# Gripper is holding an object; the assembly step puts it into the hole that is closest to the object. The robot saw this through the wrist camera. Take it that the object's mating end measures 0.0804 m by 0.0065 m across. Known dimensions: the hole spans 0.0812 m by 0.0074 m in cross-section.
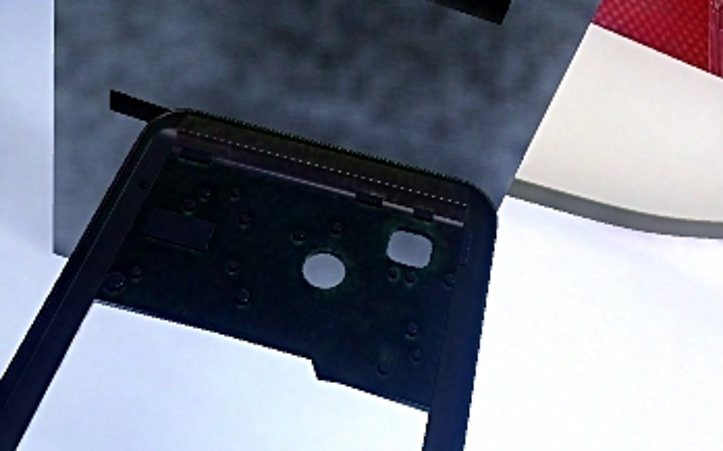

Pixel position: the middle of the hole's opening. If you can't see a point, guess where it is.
(266, 152)

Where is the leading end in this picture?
(327, 151)

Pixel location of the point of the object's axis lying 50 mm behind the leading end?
(256, 353)

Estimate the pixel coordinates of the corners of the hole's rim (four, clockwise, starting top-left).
(110, 89), (430, 197), (423, 215), (108, 109)

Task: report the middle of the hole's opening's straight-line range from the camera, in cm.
24.0 cm

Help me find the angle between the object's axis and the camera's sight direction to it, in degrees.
51°

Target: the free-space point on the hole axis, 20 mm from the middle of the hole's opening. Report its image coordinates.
(238, 218)

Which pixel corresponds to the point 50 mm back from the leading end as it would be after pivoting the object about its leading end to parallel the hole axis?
(253, 352)

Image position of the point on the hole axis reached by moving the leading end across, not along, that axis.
(257, 173)

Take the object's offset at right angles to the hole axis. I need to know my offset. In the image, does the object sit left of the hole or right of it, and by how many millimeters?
Right of it, 13.0 mm

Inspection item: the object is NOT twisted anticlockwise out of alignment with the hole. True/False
False

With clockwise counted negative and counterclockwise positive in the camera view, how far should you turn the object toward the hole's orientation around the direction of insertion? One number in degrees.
-5°

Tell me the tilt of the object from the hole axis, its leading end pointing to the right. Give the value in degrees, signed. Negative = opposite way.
-1

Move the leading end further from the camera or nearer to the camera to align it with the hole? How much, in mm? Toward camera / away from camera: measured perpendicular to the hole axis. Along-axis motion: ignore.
Further, 16.7 mm

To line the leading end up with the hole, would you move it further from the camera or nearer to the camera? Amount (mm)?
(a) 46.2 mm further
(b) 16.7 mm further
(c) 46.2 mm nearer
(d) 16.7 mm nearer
b
